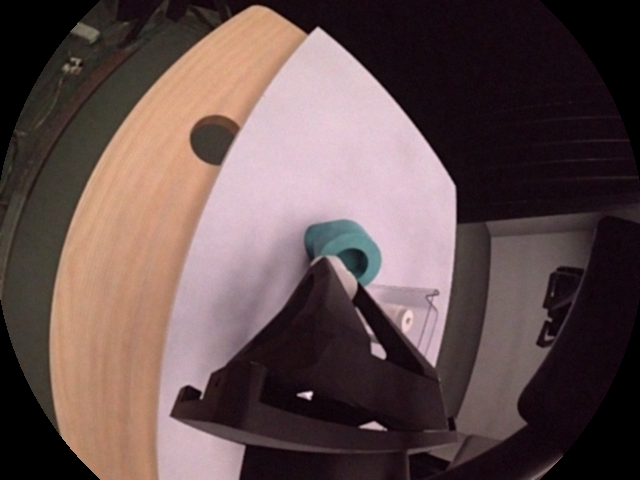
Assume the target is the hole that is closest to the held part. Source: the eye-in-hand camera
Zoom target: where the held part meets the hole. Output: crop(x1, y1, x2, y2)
crop(270, 200, 400, 330)
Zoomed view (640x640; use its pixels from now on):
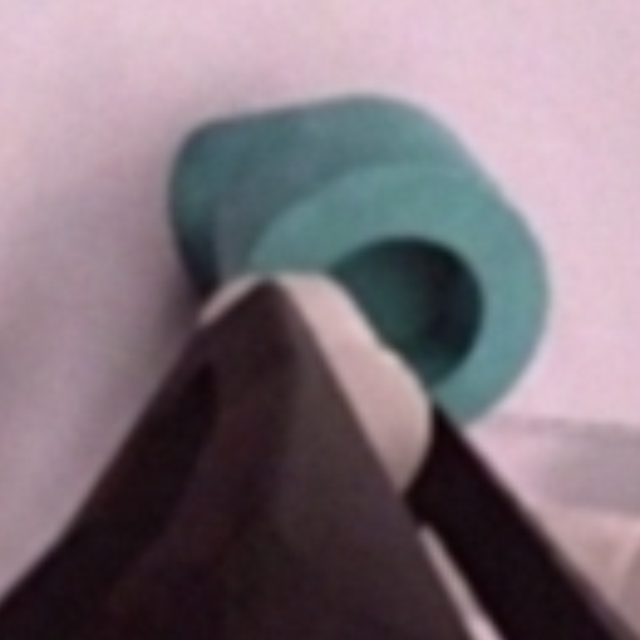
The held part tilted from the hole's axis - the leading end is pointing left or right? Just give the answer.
left
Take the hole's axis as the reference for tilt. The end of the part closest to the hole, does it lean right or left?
It leans left.
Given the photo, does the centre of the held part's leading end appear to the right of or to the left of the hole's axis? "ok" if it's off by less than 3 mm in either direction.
left
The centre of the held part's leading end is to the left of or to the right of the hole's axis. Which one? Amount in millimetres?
left, 16.9 mm
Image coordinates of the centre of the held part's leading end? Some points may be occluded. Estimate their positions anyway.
(278, 349)
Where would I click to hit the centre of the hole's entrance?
(395, 321)
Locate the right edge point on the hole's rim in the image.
(483, 290)
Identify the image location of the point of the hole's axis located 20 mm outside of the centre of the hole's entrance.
(428, 395)
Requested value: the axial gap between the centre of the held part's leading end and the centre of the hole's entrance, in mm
3.6 mm
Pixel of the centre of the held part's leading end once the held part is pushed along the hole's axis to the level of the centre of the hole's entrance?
(275, 337)
